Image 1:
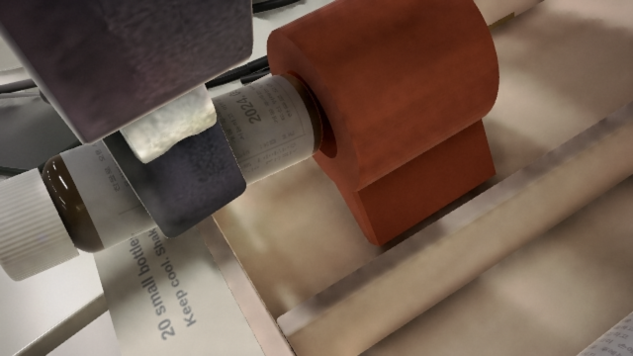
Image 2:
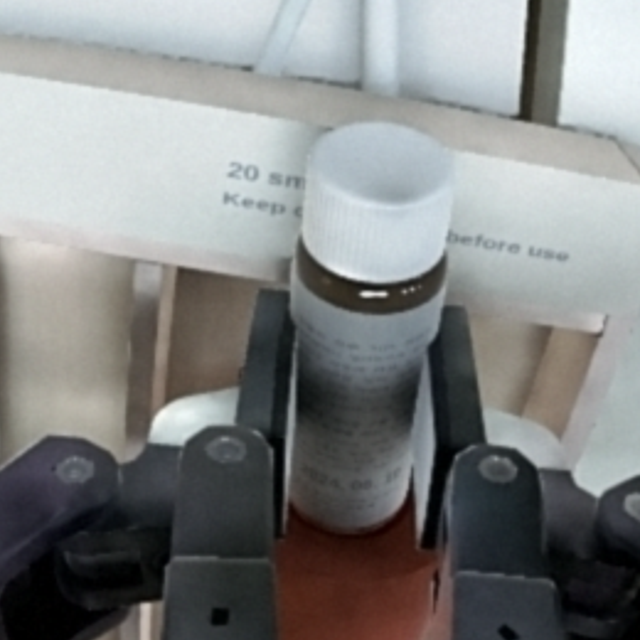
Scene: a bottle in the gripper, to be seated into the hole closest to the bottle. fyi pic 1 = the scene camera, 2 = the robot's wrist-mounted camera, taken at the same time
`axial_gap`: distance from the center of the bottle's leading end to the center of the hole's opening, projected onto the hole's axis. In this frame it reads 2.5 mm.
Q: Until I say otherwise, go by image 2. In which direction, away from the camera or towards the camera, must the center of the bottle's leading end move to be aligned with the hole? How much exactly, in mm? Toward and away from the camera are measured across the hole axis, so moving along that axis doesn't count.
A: Away, 2.3 mm
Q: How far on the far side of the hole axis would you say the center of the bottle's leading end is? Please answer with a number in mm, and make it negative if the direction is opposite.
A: -2.3
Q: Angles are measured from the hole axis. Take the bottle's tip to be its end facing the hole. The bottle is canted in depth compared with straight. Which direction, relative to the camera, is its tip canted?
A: Away from the camera
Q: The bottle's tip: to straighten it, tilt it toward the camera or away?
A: Toward, by 11°.
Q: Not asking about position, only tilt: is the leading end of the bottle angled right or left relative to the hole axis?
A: Right
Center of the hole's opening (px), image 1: (310, 115)
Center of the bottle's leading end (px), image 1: (300, 113)
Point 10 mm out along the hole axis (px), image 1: (279, 132)
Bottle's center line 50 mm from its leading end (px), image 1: (121, 186)
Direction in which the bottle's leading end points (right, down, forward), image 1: [0.82, -0.39, 0.41]
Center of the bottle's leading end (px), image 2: (345, 487)
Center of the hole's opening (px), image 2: (344, 489)
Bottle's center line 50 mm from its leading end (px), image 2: (366, 303)
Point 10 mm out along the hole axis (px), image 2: (352, 452)
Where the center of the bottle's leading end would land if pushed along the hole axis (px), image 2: (343, 497)
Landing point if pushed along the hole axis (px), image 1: (308, 108)
